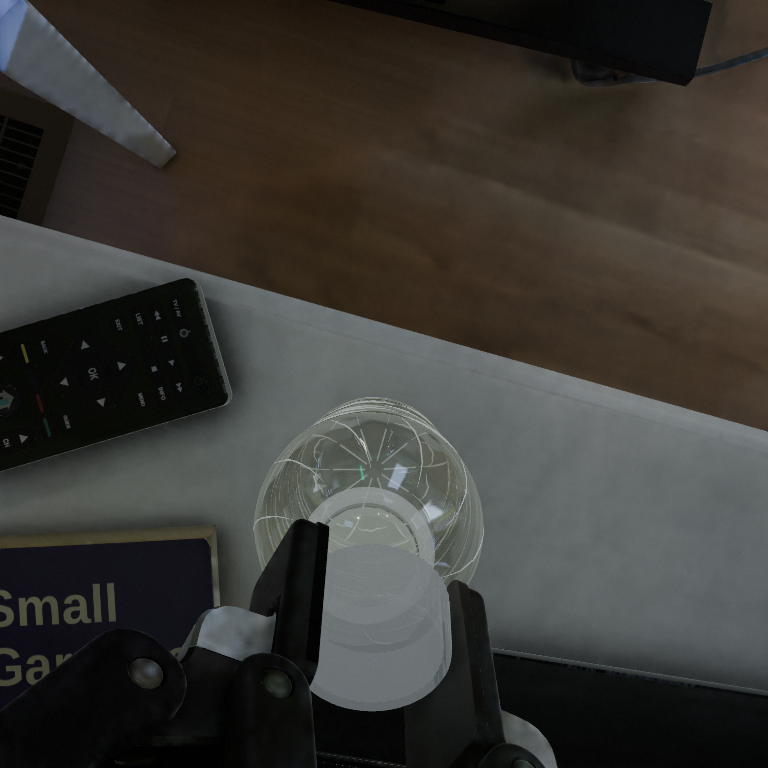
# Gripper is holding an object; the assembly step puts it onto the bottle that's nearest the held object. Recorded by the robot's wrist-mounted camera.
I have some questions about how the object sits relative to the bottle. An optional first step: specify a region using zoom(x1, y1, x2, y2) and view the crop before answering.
zoom(230, 498, 500, 768)
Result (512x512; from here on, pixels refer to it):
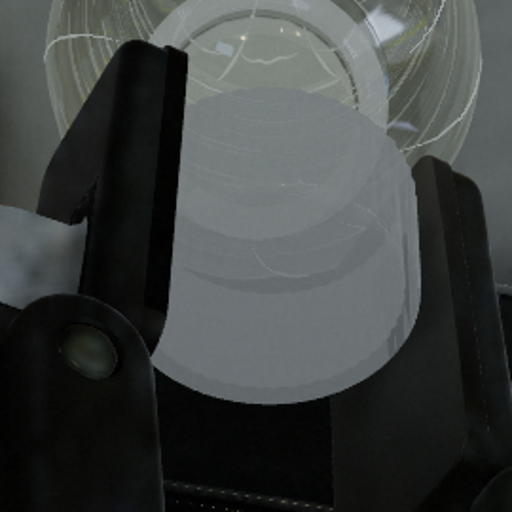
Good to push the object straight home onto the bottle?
Not yet. Swing the object's tail end 28 degrees toward the top of the picture, pivoting on its leading end. Move the object 2 mm to the left and 1 mm toward the top of the picture. Then push it straight on.
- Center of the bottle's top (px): (255, 136)
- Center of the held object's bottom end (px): (269, 200)
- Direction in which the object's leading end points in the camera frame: [0.01, -0.48, 0.88]
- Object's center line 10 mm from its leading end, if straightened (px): (268, 229)
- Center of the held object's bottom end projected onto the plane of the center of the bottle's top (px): (272, 142)
